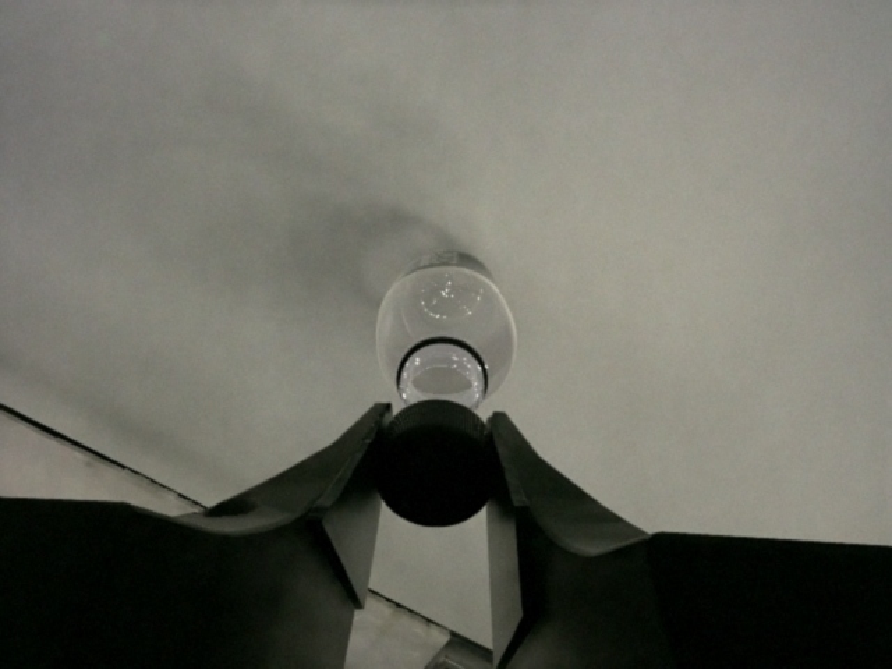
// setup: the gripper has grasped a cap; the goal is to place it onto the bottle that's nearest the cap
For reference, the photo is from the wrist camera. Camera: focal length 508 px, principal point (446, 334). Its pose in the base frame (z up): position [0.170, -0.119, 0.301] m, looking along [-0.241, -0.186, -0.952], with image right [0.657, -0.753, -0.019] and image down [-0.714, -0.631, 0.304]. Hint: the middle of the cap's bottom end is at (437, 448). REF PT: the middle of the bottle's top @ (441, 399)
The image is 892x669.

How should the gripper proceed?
Move the cap 3.9 mm toward the viewer. Then guide it straight on.

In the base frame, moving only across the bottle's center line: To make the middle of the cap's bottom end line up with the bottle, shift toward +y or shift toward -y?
+y

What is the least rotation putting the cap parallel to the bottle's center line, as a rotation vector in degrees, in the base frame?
[-1, 2, 0]

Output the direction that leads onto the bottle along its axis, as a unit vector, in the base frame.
[0.00, 0.00, -1.00]

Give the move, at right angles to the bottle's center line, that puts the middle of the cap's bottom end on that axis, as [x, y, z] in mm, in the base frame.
[3.2, 2.2, 0.0]

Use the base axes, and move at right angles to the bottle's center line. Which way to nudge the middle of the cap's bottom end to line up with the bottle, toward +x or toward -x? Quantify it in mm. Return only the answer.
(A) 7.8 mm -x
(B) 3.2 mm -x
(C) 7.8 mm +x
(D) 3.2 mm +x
D

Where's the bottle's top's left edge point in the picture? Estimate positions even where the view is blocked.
(400, 397)

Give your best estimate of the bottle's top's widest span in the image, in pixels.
81 px

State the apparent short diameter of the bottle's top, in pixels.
73 px

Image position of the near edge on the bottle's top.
(443, 362)

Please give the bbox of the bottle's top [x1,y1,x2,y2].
[401, 362, 481, 435]

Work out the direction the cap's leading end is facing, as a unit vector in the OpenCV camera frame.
[0.03, -0.34, 0.94]

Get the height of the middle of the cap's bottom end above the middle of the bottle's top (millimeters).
22.6 mm

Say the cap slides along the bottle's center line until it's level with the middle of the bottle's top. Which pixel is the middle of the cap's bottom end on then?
(439, 411)

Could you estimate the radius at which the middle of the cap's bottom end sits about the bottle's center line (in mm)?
3.9 mm
